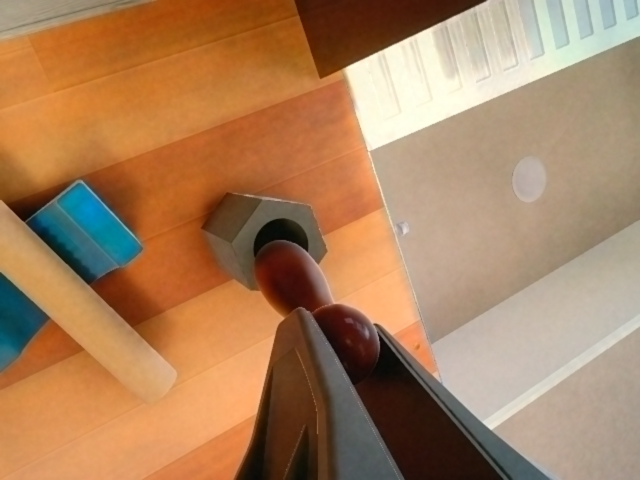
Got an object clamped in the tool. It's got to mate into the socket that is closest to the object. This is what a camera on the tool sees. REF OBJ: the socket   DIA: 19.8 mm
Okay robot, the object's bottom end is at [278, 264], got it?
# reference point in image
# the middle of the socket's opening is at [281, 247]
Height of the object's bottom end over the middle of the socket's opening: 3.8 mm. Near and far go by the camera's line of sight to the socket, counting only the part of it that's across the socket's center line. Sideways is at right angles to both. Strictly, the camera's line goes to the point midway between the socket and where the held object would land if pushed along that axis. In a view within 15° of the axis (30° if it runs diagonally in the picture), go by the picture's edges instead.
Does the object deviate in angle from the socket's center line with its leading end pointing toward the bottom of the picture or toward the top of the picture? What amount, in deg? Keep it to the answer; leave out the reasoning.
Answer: Up, 9 deg

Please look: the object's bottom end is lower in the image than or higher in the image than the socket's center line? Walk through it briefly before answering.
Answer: Leading end at [278, 264], socket at [281, 247]
Gap along the axis ≈ 3.8 mm
Pushed straight in, it lands at [274, 262]
Its miss has a component of 16.4 px toward the bottom of the picture
Scale that way ≈ 2.97 px/mm
Offset = 16.4 / 2.97 = 5.5 mm
Answer: Lower

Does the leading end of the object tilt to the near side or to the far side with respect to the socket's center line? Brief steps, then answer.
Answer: Leading end at [278, 264]
50 mm back along its center line: [321, 321]
If it were straight, that would be at [347, 297]
The difference has a component of 12.9 px to the near side
At about 3.52 px/mm, that's 12.9 / 3.52 = 3.7 mm
Its tail end leans asin(3.7 / 50) = 4° that way, so its leading end points to the far side
Answer: Far side

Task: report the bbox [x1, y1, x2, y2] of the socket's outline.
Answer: [253, 218, 308, 276]

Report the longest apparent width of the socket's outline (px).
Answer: 59 px

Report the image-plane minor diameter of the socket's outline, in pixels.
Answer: 54 px

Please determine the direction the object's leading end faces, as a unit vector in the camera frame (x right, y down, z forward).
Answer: [-0.28, -0.24, 0.93]

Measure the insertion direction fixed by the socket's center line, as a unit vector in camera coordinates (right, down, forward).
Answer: [-0.41, -0.13, 0.90]
